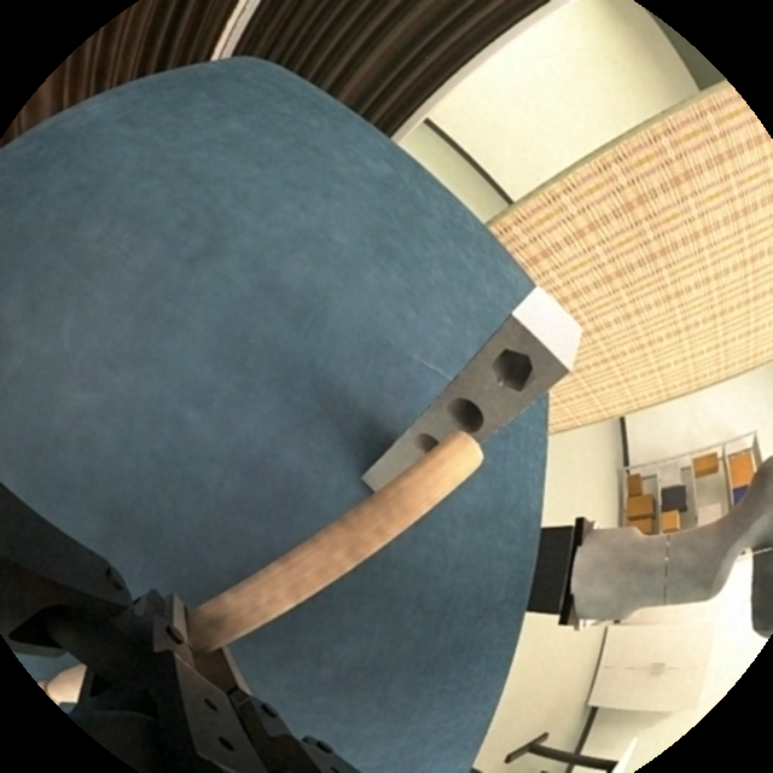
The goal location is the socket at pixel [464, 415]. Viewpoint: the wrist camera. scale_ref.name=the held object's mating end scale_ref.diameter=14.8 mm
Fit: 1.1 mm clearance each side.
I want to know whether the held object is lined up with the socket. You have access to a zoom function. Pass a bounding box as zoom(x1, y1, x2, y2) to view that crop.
zoom(340, 330, 590, 580)
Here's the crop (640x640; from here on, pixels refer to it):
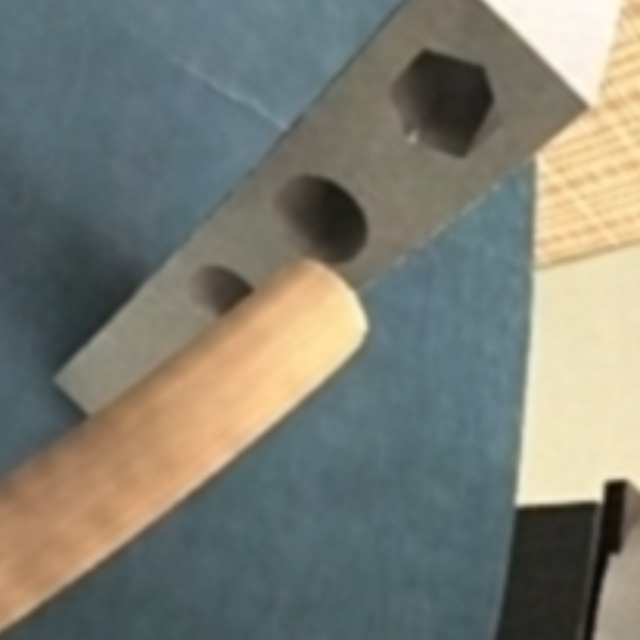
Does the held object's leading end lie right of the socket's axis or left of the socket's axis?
right
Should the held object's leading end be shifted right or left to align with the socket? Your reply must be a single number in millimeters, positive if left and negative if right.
8.4
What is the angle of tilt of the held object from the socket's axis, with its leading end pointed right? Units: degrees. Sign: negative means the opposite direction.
12
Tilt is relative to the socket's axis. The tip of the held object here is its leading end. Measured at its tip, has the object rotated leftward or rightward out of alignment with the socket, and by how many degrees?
Rightward, 12°
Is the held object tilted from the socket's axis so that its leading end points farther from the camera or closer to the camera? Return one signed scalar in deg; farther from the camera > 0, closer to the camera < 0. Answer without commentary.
-18
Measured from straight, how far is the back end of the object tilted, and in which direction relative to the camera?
18°, away from the camera
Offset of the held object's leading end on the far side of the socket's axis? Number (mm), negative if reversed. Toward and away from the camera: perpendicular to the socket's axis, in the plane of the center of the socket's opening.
-9.9
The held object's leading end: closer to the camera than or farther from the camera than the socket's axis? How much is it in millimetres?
closer, 9.9 mm
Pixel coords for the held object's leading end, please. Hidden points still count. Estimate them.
[332, 297]
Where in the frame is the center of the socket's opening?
[319, 220]
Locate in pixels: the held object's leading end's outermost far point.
[320, 315]
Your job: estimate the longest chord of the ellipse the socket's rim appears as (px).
106 px
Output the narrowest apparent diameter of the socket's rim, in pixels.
77 px
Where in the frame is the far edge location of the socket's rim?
[297, 251]
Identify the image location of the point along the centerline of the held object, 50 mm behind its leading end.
[27, 537]
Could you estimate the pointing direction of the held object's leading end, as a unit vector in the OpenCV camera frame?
[0.78, -0.52, 0.34]
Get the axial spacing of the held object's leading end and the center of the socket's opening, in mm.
21.0 mm
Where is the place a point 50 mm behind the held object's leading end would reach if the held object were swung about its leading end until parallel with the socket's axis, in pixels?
[105, 588]
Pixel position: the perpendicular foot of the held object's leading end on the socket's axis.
[256, 298]
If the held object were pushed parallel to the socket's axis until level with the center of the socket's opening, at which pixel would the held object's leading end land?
[389, 214]
